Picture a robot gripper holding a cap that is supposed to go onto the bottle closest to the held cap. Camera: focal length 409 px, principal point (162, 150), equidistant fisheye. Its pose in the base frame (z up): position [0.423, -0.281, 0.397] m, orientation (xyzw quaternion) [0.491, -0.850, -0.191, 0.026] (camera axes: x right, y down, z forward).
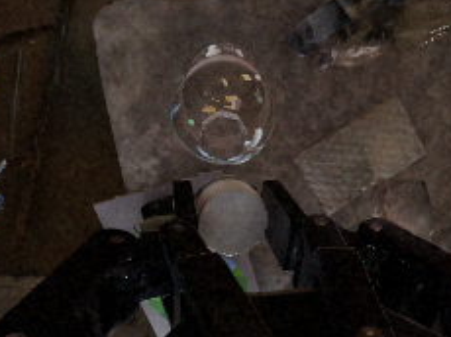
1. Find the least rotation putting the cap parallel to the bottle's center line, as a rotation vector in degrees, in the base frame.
[-13, -4, 0]

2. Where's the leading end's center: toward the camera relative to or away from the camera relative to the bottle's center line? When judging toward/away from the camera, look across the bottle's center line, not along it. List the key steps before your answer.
Leading end at (226, 210), bottle at (223, 138)
Gap along the axis ≈ 47.6 mm
Pushed straight on, it lands at (226, 166)
Its miss has a component of 27.5 px away from the camera
Scale that way ≈ 1.81 px/mm
Offset = 27.5 / 1.81 = 15.2 mm
So: away

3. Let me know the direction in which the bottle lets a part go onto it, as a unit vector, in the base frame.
[0.00, 0.00, -1.00]

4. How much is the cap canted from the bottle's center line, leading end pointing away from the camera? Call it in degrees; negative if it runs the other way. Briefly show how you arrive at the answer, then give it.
Leading end at (226, 210)
10 mm back along its center line: (231, 218)
If it were straight, that would be at (226, 222)
The difference has a component of 3.5 px toward the camera
At about 2.18 px/mm, that's 3.5 / 2.18 = 1.6 mm
Its tail end leans asin(1.6 / 10) = 9° that way, so its leading end points away from the camera
So: 9

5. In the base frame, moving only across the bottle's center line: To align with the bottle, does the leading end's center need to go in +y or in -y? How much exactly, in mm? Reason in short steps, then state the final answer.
Move right ≈ -1.9 mm, along [-0.48, -0.88, 0.00]
Move away from the camera ≈ -15.2 mm, along [-0.88, 0.48, 0.00]
y: -1.9 × -0.88 + -15.2 × 0.48 = -5.6 mm
So: 5.6 mm -y

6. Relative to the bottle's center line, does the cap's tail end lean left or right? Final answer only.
right

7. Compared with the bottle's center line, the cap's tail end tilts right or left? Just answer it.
right

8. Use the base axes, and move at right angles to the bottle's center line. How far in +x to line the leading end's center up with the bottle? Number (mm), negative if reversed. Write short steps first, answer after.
Move right ≈ -1.9 mm, along [-0.48, -0.88, 0.00]
Move away from the camera ≈ -15.2 mm, along [-0.88, 0.48, 0.00]
x: -1.9 × -0.48 + -15.2 × -0.88 = 14.3 mm
So: 14.3

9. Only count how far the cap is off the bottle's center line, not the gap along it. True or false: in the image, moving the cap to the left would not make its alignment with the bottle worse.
True

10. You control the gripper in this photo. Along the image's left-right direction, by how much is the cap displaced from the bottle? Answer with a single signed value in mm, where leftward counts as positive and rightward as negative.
-1.9 mm

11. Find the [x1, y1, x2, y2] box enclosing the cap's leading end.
[190, 174, 262, 243]

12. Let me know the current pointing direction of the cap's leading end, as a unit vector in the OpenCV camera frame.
[-0.02, -0.19, 0.98]

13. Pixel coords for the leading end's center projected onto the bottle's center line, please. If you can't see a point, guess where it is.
(222, 176)
